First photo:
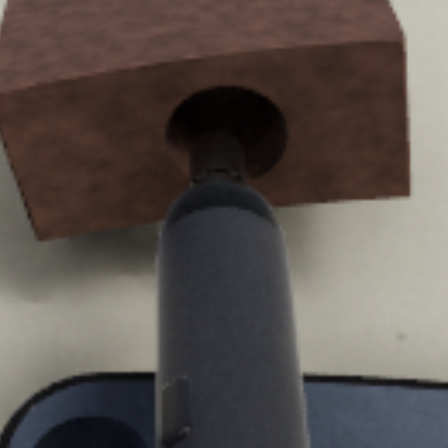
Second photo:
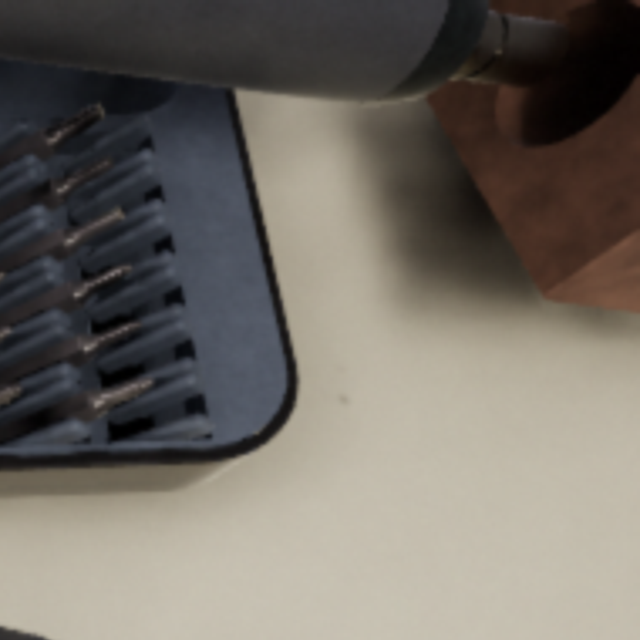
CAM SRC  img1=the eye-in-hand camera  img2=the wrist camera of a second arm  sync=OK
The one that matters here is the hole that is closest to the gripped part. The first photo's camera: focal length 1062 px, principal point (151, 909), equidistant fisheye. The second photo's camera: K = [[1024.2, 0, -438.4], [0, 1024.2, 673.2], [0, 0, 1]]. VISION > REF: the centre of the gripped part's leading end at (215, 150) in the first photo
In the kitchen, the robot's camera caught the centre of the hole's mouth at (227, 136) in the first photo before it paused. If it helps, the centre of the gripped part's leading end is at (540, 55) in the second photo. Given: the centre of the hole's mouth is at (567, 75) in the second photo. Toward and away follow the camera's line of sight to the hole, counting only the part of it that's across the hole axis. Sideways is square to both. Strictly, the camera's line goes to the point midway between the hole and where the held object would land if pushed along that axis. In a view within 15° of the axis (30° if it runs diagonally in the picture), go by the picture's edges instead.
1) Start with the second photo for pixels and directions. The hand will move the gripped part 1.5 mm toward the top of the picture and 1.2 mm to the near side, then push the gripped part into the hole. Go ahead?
No. That move goes the wrong way. Swing the gripped part's rear end 2.2 deg to the near side, pivoting on its leading end. Move the gripped part 1.5 mm toward the bottom of the picture and 1.2 mm to the near side. Then slide it straight in.
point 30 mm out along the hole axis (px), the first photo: (239, 253)
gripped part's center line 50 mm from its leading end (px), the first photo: (230, 399)
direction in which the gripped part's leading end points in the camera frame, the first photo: [0.00, -0.97, 0.25]
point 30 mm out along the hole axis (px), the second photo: (393, 40)
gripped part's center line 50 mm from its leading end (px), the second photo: (217, 8)
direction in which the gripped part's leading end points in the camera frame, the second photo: [0.98, 0.02, 0.17]
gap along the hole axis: 4.8 mm
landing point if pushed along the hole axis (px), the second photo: (567, 61)
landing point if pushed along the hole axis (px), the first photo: (214, 133)
